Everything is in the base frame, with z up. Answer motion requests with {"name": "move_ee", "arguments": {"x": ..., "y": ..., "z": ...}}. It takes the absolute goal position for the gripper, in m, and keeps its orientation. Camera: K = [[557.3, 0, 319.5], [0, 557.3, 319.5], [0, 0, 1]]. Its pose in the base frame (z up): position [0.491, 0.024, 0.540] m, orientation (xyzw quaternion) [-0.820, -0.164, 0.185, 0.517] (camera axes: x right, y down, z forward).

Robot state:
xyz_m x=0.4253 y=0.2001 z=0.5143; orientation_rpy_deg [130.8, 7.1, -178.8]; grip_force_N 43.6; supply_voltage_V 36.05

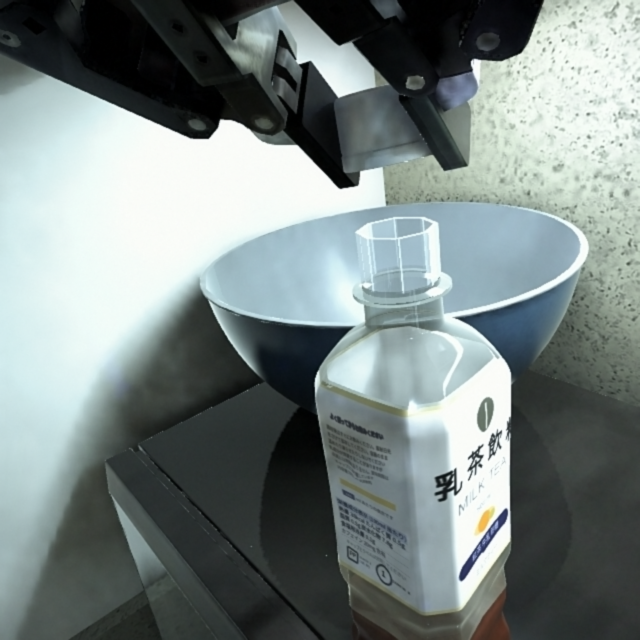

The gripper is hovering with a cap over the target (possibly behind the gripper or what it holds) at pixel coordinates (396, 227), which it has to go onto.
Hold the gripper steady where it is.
{"name": "move_ee", "arguments": {"x": 0.4253, "y": 0.2001, "z": 0.5143}}

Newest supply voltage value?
36.05 V

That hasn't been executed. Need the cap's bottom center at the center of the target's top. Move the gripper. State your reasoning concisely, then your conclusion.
Now at x=0.4253 y=0.2001 z=0.5143
Move by x=-0.0001 y=-0.0021 z=-0.0204
x: 0.4253 - 0.0001 = 0.4252
y: 0.2001 - 0.0021 = 0.1980
z: 0.5143 - 0.0204 = 0.4939
Answer: {"name": "move_ee", "arguments": {"x": 0.4252, "y": 0.1980, "z": 0.4939}}
